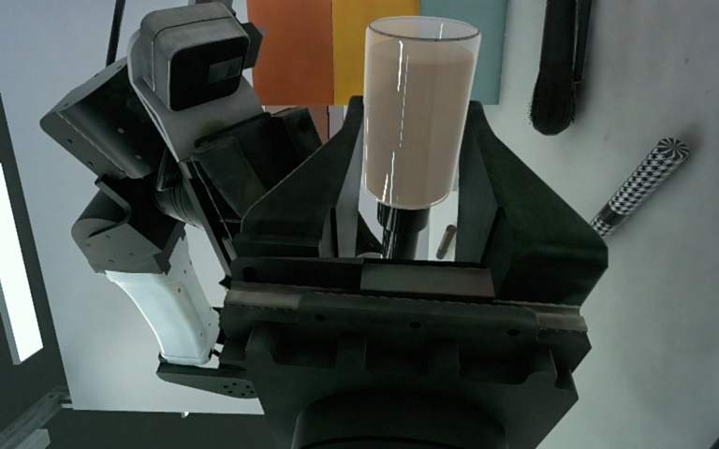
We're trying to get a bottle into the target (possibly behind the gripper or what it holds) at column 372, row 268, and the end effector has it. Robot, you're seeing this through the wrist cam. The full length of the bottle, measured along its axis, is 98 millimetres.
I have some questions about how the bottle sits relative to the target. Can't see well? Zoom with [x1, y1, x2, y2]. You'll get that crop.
[250, 120, 500, 370]
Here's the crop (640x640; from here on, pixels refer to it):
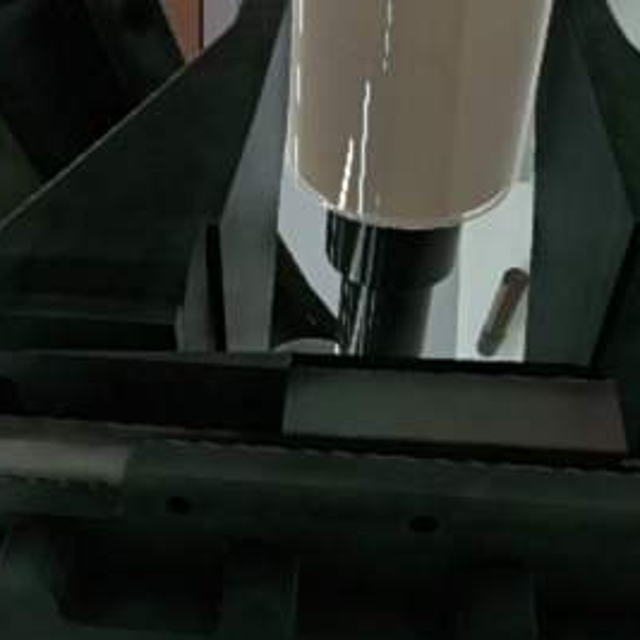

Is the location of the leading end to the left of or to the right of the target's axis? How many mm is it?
right, 11.9 mm

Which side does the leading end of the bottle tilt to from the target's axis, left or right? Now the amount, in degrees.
right, 1°

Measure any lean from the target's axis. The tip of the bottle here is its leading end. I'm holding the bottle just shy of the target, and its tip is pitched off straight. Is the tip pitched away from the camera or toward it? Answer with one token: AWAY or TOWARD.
TOWARD

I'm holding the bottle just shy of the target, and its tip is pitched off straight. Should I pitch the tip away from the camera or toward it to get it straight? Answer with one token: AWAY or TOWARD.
AWAY

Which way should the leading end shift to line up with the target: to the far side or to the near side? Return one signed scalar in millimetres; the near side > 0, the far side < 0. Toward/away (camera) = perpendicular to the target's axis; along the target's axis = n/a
-5.5
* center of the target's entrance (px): [314, 378]
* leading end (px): [380, 345]
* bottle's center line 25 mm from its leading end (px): [392, 232]
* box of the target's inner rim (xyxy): [259, 341, 367, 419]
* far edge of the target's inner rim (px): [319, 340]
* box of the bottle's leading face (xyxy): [336, 317, 424, 375]
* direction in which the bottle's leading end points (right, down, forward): [-0.03, 0.80, 0.59]
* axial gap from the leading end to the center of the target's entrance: 16.6 mm
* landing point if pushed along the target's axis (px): [372, 406]
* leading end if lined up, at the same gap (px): [318, 318]
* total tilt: 4°
